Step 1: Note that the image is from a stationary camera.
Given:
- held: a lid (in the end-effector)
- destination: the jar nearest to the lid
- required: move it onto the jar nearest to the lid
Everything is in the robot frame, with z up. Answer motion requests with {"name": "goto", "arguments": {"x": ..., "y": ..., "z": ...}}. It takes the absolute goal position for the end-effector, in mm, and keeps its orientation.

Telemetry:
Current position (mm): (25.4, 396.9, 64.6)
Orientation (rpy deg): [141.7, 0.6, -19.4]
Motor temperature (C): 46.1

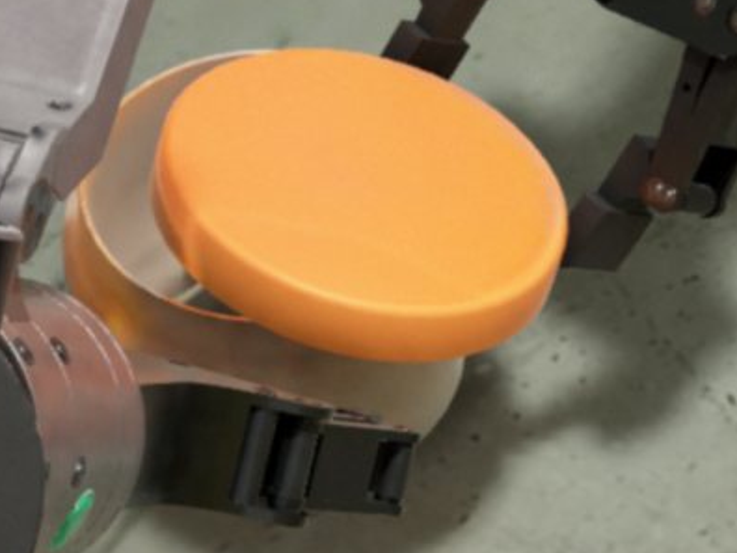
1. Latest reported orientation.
[141.7, 0.6, -19.4]
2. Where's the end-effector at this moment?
(25.4, 396.9, 64.6)
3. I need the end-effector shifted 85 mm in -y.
{"name": "goto", "arguments": {"x": 25.4, "y": 311.9, "z": 64.6}}
